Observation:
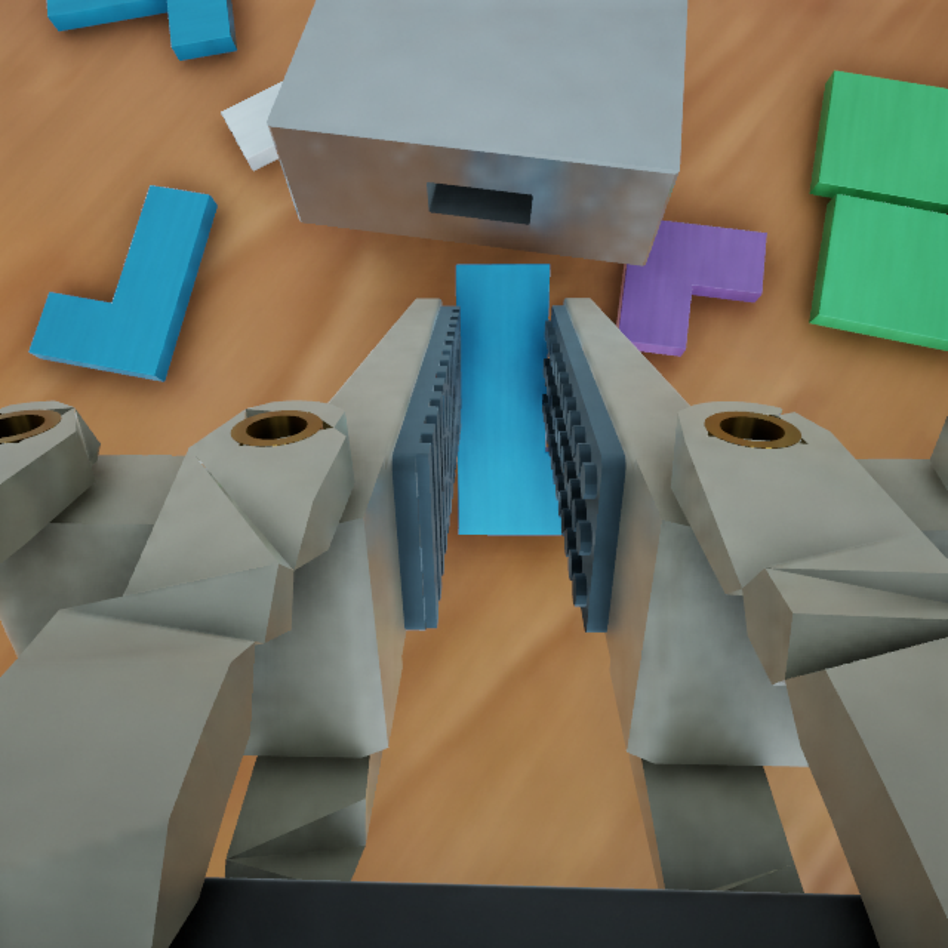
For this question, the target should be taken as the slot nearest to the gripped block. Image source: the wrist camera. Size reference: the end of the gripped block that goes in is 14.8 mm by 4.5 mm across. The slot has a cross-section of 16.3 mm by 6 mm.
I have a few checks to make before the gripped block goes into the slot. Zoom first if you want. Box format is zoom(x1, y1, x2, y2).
zoom(190, 150, 730, 690)
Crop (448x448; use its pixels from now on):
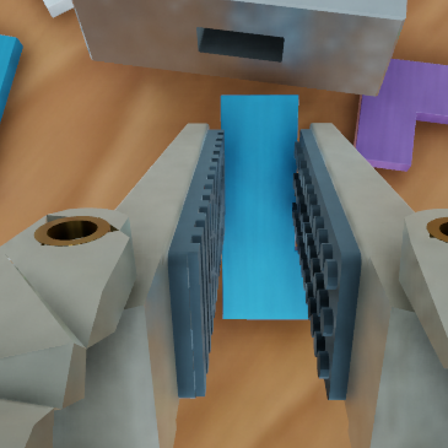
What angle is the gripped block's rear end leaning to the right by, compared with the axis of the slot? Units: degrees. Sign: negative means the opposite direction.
+12
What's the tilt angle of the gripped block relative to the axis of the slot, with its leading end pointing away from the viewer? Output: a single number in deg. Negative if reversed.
-36
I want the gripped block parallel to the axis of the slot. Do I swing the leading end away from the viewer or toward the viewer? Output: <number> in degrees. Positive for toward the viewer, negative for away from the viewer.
-36
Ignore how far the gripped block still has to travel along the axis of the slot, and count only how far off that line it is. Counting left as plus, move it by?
5 mm
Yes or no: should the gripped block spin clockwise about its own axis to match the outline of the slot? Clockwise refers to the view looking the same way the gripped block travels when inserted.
No
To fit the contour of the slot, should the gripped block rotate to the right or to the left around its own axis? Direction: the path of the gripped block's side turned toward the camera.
Left
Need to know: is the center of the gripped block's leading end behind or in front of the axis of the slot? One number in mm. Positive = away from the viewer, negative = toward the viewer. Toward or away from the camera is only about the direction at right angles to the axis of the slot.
+5
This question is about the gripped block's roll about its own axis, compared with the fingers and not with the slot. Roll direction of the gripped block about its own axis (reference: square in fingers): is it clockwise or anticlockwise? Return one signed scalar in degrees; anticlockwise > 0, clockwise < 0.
-1
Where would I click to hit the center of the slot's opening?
x=240, y=45
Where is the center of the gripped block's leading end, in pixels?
x=259, y=95
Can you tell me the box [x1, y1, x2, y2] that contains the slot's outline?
[196, 26, 284, 62]
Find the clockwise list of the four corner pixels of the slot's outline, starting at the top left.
x=196, y=26, x=284, y=37, x=281, y=62, x=198, y=52
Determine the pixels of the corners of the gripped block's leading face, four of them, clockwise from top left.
x=220, y=95, x=298, y=94, x=296, y=96, x=221, y=96
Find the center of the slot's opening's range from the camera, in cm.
10.7 cm
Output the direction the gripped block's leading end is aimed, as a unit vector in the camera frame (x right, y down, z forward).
[0.00, -0.97, -0.24]
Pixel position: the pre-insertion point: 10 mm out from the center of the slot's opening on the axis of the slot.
x=231, y=86
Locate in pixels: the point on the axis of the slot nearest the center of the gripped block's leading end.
x=234, y=69
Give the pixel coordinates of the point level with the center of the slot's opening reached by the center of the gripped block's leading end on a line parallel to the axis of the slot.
x=263, y=71
